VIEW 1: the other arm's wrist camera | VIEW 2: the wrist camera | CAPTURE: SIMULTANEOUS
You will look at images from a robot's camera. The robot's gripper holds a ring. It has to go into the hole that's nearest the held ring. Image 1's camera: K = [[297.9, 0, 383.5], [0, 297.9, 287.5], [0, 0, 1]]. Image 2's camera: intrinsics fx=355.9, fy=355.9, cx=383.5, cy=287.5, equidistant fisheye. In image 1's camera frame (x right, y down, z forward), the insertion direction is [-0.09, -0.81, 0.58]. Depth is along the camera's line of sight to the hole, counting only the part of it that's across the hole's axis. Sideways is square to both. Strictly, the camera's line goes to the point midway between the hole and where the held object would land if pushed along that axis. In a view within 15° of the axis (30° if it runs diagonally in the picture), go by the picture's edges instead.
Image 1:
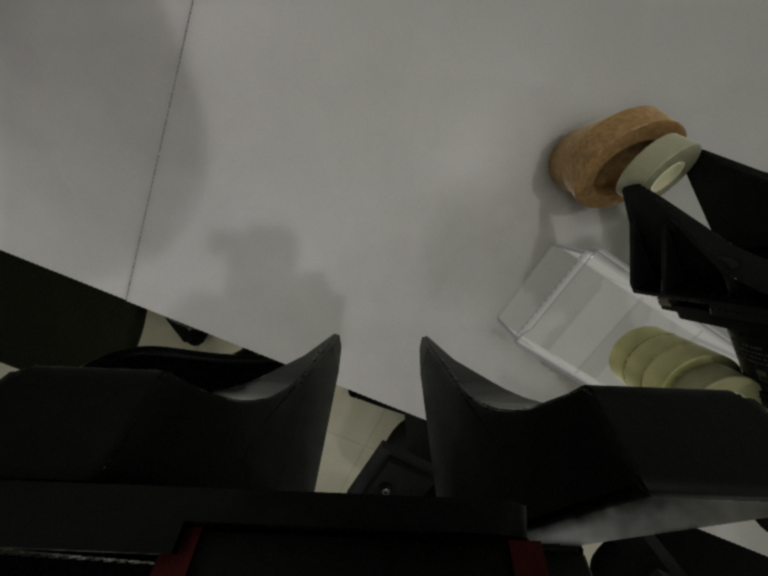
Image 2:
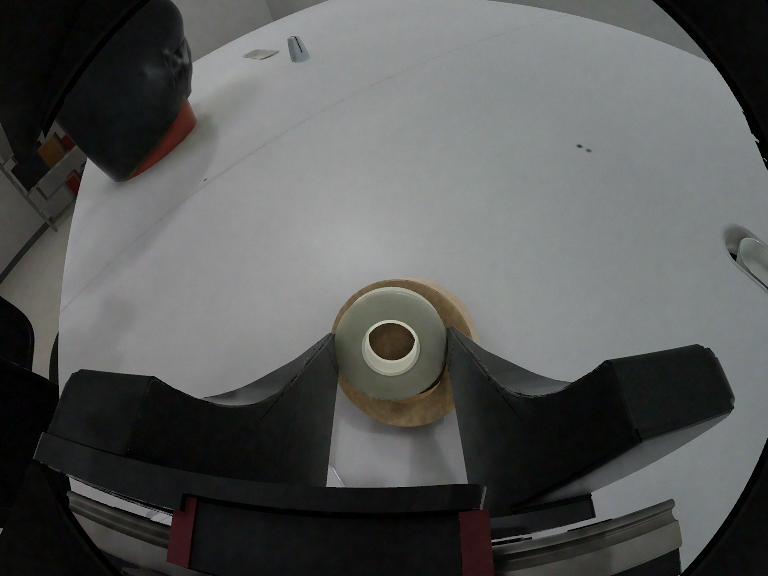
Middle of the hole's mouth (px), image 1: (627, 170)
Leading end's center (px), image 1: (645, 165)
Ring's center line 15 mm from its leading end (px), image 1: (663, 175)
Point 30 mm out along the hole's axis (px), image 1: (650, 193)
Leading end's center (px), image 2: (391, 338)
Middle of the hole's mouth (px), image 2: (397, 356)
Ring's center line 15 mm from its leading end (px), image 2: (390, 346)
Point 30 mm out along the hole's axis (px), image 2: (374, 374)
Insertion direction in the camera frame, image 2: [0.35, -0.06, 0.94]
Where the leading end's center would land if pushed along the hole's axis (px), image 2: (399, 333)
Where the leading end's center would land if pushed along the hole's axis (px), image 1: (635, 156)
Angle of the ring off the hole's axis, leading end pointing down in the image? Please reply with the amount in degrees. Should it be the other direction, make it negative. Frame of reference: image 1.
11
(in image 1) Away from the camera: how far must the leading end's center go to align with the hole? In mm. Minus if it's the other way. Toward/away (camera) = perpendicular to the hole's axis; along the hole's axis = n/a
7.8
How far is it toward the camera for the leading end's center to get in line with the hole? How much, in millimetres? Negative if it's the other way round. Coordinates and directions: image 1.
-7.8
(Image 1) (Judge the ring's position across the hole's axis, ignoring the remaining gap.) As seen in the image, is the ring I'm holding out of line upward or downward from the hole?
upward
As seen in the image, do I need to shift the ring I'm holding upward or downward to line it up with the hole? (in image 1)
downward
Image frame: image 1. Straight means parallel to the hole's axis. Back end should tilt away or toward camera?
toward
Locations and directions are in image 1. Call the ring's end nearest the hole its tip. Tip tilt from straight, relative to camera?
14° toward the camera.
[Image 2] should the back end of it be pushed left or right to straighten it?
left
